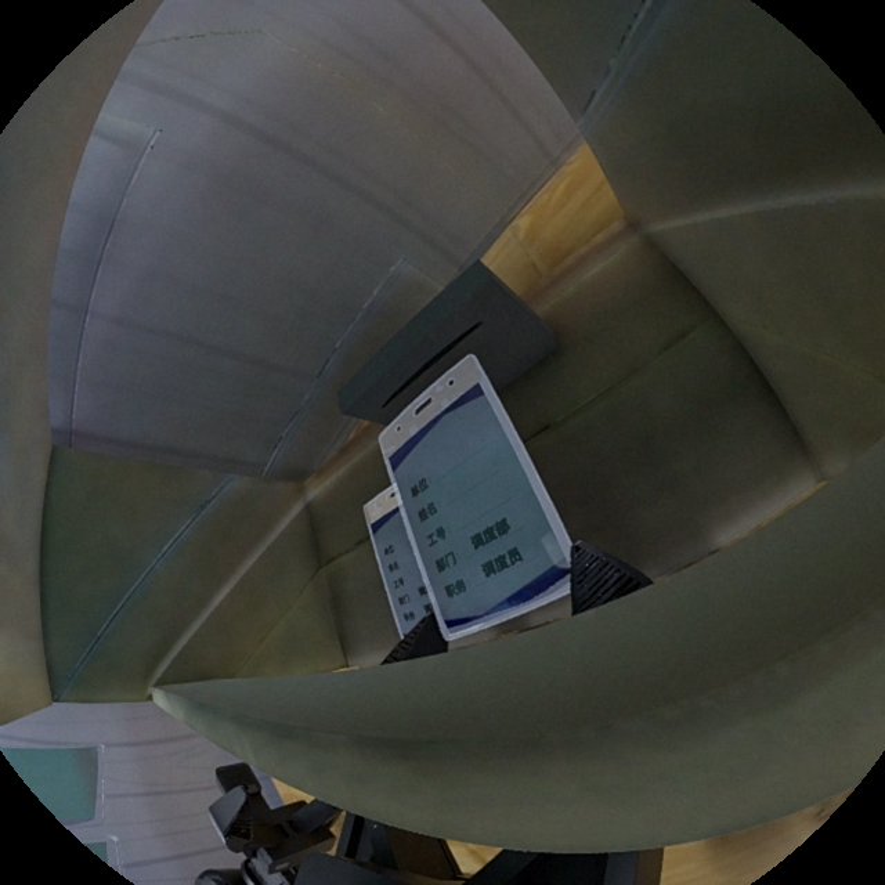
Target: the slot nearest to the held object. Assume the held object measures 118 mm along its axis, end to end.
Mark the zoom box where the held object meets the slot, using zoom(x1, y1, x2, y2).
zoom(180, 160, 650, 630)
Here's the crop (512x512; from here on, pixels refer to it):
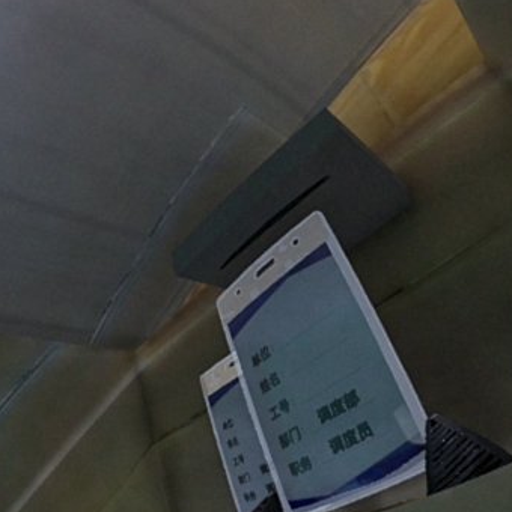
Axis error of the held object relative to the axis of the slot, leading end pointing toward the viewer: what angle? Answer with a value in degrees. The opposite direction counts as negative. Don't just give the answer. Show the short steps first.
If it were straight, the held object would be seen about 56° from end-on
It's seen about 53° from end-on
Its rear end leans 56 - 53 = 3° toward the viewer, so its leading end points away from the viewer
Answer: -3
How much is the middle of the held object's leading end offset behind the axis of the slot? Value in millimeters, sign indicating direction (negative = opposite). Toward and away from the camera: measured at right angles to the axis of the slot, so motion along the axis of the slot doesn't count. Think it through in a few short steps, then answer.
Leading end at [261, 257], slot at [268, 224]
Gap along the axis ≈ 10.3 mm
Pushed straight in, it lands at [255, 241]
Its miss has a component of 11.2 px away from the viewer
Scale that way ≈ 1.22 px/mm
Offset = 11.2 / 1.22 = 9.2 mm
Answer: +9.2
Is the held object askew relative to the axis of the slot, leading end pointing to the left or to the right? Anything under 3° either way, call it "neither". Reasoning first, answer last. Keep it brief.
Leading end at [261, 257]
50 mm back along its center line: [297, 346]
If it were straight, that would be at [295, 349]
The difference has a component of 3.4 px to the right
At about 2.35 px/mm, that's 3.4 / 2.35 = 1.4 mm
Its rear end leans asin(1.4 / 50) = 2° that way, so its leading end points to the left
Answer: neither
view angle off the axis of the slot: 52°
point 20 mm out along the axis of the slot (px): [281, 257]
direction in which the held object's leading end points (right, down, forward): [-0.33, -0.81, 0.48]
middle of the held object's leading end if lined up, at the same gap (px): [274, 241]
